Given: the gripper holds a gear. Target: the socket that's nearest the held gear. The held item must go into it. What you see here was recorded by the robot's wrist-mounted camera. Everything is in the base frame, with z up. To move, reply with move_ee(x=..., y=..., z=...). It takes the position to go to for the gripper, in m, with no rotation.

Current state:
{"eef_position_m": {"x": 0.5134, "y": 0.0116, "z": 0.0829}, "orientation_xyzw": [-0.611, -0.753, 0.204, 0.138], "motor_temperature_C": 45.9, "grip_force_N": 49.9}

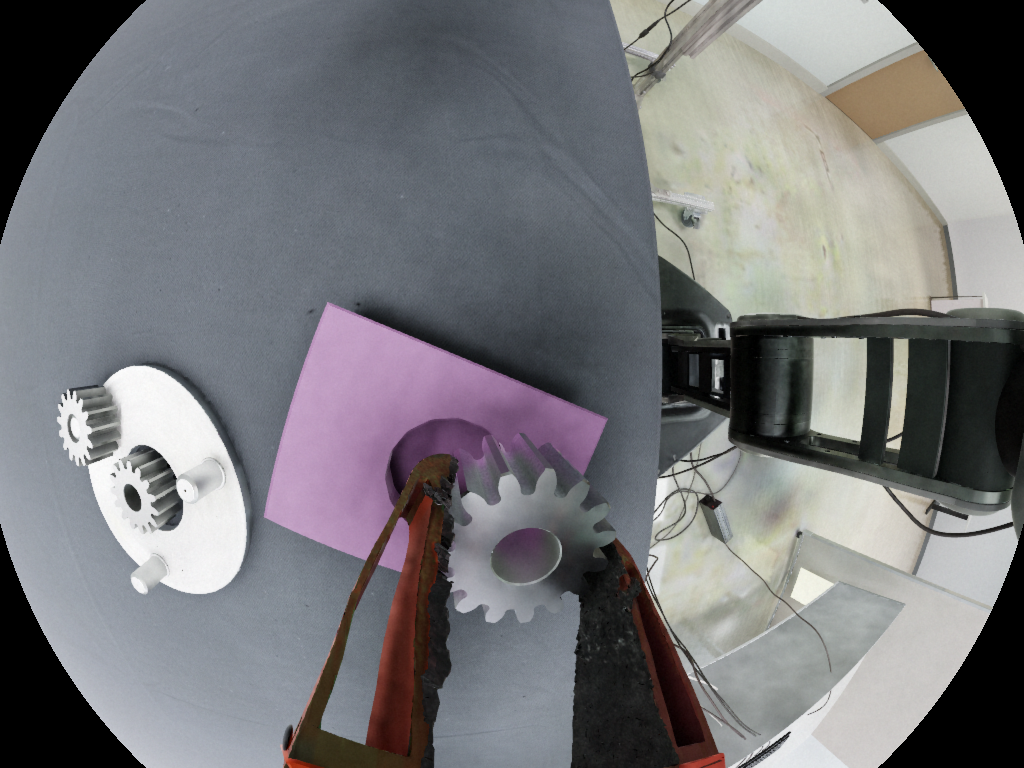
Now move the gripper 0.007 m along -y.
move_ee(x=0.5134, y=0.0046, z=0.0829)
